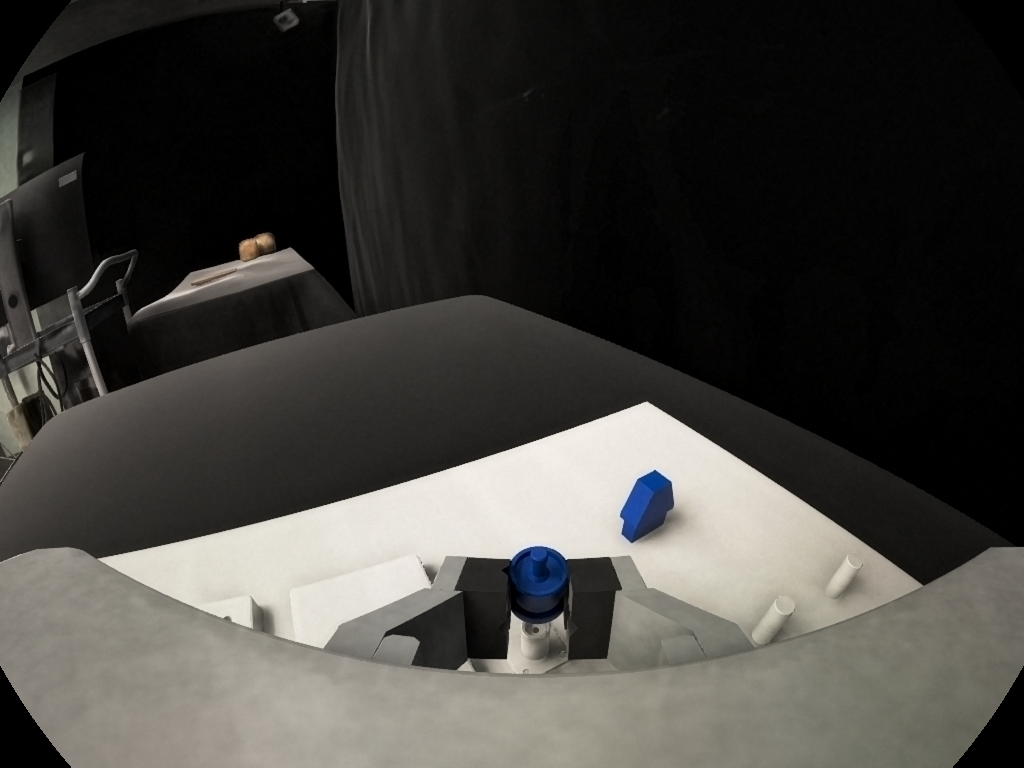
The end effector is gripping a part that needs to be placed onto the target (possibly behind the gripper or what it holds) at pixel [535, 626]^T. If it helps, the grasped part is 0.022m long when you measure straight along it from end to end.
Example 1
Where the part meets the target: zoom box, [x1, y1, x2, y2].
[440, 500, 620, 680]
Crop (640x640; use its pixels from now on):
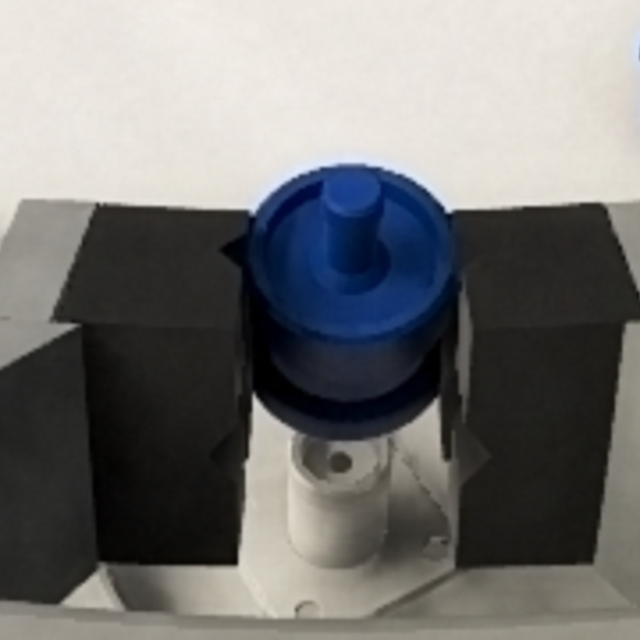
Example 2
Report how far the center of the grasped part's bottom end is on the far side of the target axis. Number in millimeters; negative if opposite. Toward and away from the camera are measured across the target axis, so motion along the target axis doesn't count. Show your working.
Bottom at [346, 351], target at [340, 450]
Gap along the axis ≈ 17.9 mm
Pushed straight on, it lands at [342, 468]
Its miss has a component of 18.5 px nearer to the camera
Scale that way ≈ 10.64 px/mm
Offset = 18.5 / 10.64 = 1.7 mm
Answer: -1.7
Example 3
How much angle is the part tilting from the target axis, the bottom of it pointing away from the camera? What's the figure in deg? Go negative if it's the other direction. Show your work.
Bottom at [346, 351]
20 mm back along its center line: [353, 203]
If it were straight, that would be at [351, 172]
The difference has a component of 29.0 px nearer to the camera
At about 12.93 px/mm, that's 29.0 / 12.93 = 2.2 mm
Its upper end leans asin(2.2 / 20) = 6° that way, so its bottom points further from the camera
Answer: 6
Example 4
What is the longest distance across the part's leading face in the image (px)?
210 px
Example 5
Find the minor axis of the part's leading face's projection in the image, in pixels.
179 px
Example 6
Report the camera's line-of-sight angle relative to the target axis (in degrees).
29°
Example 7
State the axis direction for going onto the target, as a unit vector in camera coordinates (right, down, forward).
[0.03, 0.89, 0.45]
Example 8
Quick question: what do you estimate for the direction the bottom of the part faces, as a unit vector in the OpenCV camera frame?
[0.03, 0.84, 0.55]
